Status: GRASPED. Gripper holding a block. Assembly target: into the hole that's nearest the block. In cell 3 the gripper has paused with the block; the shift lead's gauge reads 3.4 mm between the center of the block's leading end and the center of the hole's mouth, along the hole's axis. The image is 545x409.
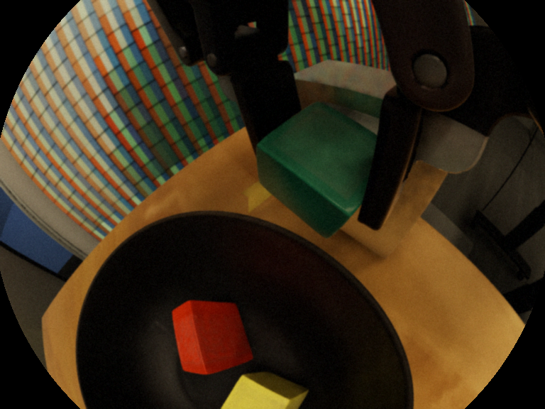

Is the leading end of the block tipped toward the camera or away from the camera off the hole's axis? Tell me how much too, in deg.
0.2° away

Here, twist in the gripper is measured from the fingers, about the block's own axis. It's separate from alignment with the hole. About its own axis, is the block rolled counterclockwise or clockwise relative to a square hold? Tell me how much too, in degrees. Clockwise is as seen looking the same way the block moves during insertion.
15.2° clockwise

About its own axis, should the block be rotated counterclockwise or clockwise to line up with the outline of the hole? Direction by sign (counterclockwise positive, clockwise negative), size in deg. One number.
13.9

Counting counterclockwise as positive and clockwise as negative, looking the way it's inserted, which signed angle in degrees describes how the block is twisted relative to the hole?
-13.9°

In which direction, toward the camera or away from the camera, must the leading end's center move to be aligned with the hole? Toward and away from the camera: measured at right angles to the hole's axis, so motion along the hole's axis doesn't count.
toward

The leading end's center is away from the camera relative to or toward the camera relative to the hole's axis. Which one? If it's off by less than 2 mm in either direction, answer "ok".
ok
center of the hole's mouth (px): x=357, y=138
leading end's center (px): x=348, y=141
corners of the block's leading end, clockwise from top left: x=316, y=97, x=399, y=147, x=374, y=183, x=310, y=138
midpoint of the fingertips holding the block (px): x=327, y=177
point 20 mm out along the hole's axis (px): x=330, y=167
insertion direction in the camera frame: [0.70, -0.66, 0.27]
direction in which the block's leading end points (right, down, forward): [0.70, -0.66, 0.27]
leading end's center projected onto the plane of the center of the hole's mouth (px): x=352, y=137
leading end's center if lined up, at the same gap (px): x=353, y=143
